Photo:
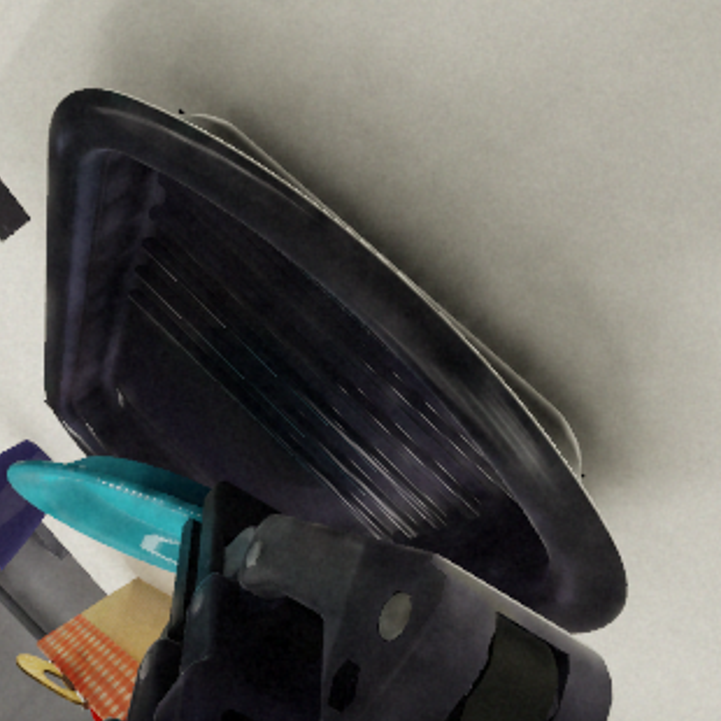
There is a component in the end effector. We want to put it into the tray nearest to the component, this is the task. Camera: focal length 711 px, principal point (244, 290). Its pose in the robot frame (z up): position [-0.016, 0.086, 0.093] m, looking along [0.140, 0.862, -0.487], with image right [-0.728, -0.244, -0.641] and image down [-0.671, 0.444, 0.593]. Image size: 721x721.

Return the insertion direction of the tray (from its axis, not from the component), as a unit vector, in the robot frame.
[0.00, 0.00, -1.00]
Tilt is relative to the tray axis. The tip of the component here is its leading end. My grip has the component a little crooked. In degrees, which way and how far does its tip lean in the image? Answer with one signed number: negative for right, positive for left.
22°
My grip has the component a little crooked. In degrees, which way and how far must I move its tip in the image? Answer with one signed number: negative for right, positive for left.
-22°
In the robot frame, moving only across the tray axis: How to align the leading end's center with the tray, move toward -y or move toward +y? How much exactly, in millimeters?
Hard to tell from this view: somewhere between 9.0 mm -y and 2.0 mm +y. A closer look or another angle would help.
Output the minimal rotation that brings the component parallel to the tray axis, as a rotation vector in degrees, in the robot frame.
[-1, 22, 0]
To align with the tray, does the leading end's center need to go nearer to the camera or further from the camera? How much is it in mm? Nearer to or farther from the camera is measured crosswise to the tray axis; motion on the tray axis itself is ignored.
Hard to tell from this view: somewhere between 4.0 mm nearer and 6.0 mm further. I'd look again from closer, or from another side.
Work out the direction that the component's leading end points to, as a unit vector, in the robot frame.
[0.37, 0.02, -0.93]
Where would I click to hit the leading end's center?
(175, 504)
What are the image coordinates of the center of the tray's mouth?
(206, 467)
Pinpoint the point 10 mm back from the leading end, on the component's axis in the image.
(162, 535)
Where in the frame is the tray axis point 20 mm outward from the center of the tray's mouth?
(162, 514)
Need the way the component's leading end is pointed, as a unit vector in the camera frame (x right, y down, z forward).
[0.32, -0.79, 0.52]
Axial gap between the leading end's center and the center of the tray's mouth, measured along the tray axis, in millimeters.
14.7 mm
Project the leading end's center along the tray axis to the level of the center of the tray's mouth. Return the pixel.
(207, 470)
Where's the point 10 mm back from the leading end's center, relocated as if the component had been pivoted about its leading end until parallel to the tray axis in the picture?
(152, 528)
